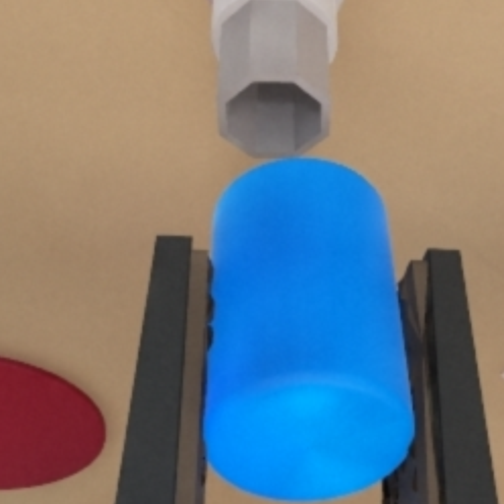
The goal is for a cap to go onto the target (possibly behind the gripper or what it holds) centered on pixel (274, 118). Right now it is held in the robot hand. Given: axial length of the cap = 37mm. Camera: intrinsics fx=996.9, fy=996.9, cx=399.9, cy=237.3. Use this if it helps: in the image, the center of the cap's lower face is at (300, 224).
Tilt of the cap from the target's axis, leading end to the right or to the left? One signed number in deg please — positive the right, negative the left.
-0.8
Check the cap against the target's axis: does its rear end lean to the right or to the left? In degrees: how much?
Right, 0.8°
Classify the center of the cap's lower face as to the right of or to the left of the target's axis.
Right
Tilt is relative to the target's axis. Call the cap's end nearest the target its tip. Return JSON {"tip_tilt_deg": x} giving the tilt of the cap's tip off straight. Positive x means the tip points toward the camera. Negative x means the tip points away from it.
{"tip_tilt_deg": -5.8}
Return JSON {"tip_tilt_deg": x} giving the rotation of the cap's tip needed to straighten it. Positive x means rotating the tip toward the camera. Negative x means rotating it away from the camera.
{"tip_tilt_deg": 5.8}
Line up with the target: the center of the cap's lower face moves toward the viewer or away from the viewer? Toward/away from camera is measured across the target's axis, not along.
Away
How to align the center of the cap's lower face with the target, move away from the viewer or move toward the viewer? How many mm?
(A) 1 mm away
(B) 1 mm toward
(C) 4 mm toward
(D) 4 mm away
D
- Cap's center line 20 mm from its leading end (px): (305, 332)
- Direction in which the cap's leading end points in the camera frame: [-0.10, -0.68, 0.72]
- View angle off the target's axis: 42.1°
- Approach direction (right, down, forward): [-0.08, -0.75, 0.65]
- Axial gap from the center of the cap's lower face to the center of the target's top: 26 mm
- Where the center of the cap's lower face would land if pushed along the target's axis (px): (298, 101)
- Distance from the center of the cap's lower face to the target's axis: 5 mm
